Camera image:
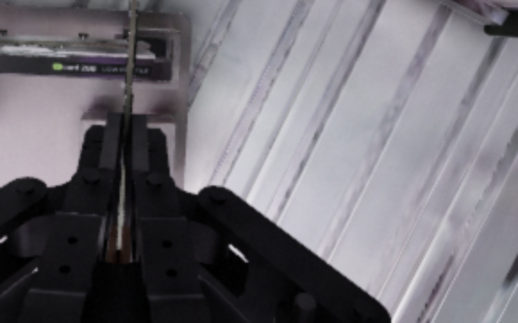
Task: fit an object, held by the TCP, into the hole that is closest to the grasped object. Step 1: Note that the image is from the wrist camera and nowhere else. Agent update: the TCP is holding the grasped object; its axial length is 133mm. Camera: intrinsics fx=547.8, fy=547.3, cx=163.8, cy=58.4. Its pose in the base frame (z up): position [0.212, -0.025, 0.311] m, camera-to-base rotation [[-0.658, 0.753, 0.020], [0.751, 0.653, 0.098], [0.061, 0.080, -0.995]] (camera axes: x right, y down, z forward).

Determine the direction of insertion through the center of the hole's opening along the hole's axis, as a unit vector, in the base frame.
[0.76, 0.59, -0.29]
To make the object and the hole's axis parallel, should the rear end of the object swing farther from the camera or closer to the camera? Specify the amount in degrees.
Farther, 18°
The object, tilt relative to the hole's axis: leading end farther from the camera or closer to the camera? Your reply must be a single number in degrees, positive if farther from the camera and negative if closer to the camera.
+18
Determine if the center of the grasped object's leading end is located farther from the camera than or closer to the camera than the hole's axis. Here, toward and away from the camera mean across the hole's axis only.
Closer
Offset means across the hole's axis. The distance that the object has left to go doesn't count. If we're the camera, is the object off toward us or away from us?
toward us
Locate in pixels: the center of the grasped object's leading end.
[120, 218]
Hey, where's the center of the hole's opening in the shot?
[118, 251]
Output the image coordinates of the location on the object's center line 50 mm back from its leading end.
[124, 145]
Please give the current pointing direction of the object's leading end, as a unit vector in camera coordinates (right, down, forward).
[-0.09, 0.77, 0.63]
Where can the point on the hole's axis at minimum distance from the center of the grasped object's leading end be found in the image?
[120, 210]
